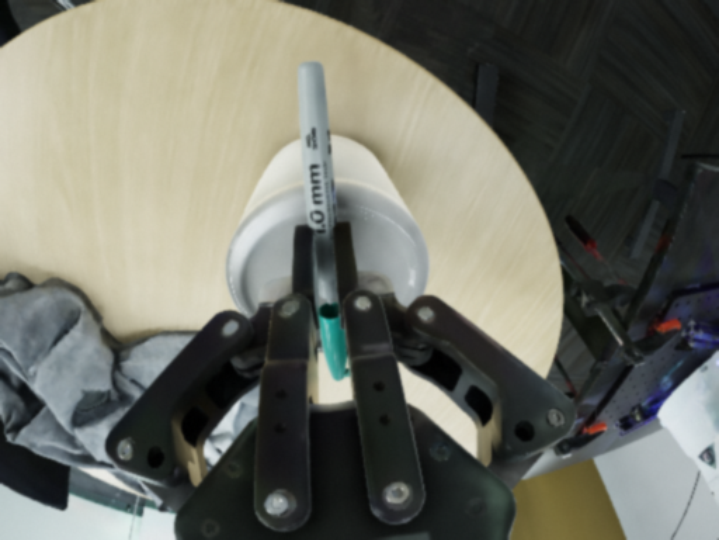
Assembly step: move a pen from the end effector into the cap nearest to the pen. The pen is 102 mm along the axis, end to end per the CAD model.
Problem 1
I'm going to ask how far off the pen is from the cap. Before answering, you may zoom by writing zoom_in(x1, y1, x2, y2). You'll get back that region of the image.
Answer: zoom_in(270, 230, 420, 380)
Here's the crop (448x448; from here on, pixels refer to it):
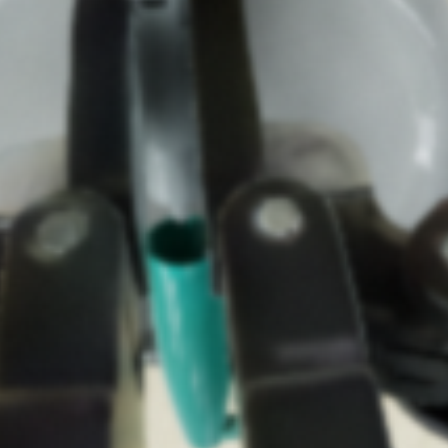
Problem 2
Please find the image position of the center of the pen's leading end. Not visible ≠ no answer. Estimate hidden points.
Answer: (182, 219)
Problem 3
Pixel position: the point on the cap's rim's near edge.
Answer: (185, 263)
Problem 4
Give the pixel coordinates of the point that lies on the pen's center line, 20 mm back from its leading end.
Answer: (170, 111)
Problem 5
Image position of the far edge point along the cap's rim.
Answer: (180, 217)
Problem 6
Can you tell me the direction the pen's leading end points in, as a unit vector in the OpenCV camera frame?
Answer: [0.03, 0.81, 0.58]
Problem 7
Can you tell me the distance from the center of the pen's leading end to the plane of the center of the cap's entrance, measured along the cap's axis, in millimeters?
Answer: 5.8
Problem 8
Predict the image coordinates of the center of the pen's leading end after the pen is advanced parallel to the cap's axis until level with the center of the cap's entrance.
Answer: (185, 247)
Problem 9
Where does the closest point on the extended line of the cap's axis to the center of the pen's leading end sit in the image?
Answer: (179, 212)
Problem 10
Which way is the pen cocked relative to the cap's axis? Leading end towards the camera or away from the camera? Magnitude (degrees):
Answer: 0°
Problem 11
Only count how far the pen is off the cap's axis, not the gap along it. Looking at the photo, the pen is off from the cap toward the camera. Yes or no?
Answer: Yes
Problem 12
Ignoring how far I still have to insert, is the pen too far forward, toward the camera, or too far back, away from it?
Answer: It's too far forward.
